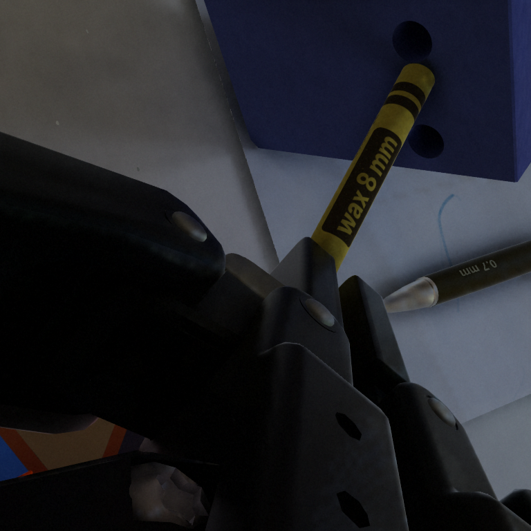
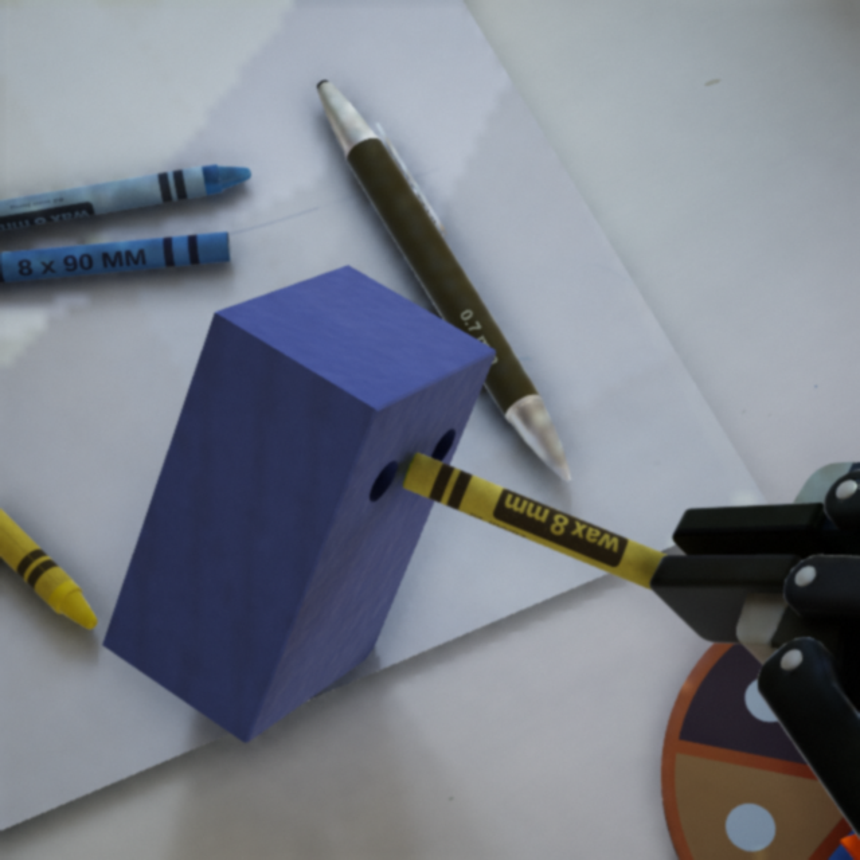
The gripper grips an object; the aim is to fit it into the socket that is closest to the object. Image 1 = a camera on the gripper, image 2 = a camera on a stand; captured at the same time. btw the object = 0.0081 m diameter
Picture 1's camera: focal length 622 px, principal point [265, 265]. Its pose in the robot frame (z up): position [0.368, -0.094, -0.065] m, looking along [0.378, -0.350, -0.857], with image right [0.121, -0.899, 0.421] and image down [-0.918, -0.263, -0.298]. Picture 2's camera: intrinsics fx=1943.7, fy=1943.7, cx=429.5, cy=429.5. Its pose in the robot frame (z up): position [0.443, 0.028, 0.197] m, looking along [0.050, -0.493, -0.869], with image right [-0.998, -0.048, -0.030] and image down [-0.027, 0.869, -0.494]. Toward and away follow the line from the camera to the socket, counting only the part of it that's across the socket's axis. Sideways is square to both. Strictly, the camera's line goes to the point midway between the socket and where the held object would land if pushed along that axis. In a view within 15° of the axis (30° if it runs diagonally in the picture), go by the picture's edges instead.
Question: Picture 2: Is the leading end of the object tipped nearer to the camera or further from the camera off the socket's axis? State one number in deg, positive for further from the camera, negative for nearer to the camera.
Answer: -14
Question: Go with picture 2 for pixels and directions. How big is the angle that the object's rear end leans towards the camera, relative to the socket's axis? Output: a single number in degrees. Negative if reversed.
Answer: -14
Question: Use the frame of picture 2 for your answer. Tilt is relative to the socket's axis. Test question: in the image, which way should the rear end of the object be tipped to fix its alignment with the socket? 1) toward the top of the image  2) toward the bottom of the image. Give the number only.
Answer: 2
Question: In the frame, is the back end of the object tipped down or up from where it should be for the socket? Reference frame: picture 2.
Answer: up
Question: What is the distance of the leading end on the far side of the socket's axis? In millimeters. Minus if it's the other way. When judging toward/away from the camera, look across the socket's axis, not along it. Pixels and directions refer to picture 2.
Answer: 5.7
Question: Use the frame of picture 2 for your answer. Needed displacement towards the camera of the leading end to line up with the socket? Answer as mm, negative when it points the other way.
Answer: 5.7
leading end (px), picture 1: [418, 75]
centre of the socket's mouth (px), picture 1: [411, 42]
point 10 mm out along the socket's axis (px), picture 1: [390, 62]
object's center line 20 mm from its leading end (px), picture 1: [384, 140]
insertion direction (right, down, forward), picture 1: [0.59, -0.63, 0.51]
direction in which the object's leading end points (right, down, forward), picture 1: [0.46, -0.82, 0.33]
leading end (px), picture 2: [409, 469]
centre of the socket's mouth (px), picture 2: [383, 481]
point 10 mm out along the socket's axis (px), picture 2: [422, 505]
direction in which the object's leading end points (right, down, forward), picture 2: [-0.92, -0.38, 0.06]
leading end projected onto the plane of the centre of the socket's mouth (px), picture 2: [403, 465]
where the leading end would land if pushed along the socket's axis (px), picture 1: [421, 72]
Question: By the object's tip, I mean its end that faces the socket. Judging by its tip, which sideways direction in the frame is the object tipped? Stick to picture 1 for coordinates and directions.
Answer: Left
